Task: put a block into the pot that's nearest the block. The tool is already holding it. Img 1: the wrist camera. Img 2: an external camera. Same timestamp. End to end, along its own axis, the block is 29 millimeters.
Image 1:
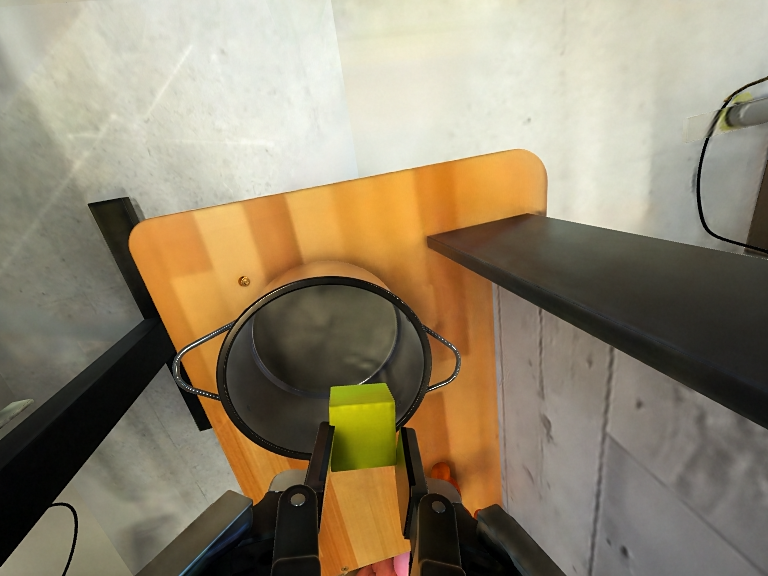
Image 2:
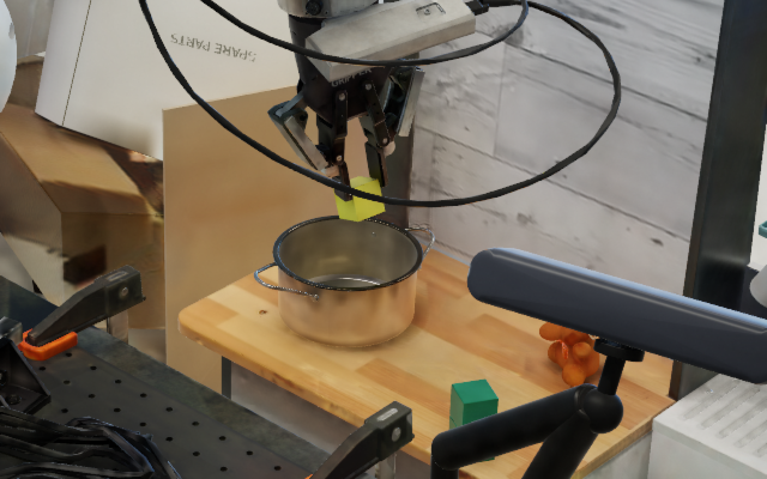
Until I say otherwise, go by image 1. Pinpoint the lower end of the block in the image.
(359, 411)
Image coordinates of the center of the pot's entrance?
(330, 378)
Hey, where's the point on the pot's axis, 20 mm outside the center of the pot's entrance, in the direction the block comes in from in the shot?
(332, 399)
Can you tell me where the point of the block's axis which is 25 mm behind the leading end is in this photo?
(362, 432)
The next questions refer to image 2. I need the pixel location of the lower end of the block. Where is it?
(362, 215)
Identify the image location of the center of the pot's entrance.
(348, 251)
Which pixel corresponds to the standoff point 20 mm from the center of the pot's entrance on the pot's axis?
(348, 230)
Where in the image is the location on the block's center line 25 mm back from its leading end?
(356, 187)
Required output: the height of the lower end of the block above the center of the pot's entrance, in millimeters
31.5 mm
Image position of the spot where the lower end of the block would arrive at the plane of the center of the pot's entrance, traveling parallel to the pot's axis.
(361, 246)
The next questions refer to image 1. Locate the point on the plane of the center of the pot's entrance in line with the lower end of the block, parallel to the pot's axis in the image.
(353, 377)
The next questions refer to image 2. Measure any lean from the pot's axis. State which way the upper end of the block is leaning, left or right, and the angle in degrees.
Left, 13.7 degrees
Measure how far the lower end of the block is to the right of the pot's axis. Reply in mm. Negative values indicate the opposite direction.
11.3
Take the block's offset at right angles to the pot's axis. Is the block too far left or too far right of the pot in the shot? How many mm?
Right, 11.3 mm
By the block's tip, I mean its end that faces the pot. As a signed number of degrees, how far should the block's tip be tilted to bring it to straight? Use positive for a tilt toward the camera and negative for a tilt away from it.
-13.6°
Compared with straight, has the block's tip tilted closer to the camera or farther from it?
Closer to the camera.
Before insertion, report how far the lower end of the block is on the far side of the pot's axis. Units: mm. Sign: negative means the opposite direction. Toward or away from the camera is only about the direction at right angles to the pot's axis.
7.8
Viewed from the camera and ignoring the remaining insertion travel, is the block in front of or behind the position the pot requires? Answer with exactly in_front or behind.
behind
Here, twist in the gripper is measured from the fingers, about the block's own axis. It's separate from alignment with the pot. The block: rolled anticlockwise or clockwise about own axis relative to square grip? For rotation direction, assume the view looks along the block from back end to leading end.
Anticlockwise
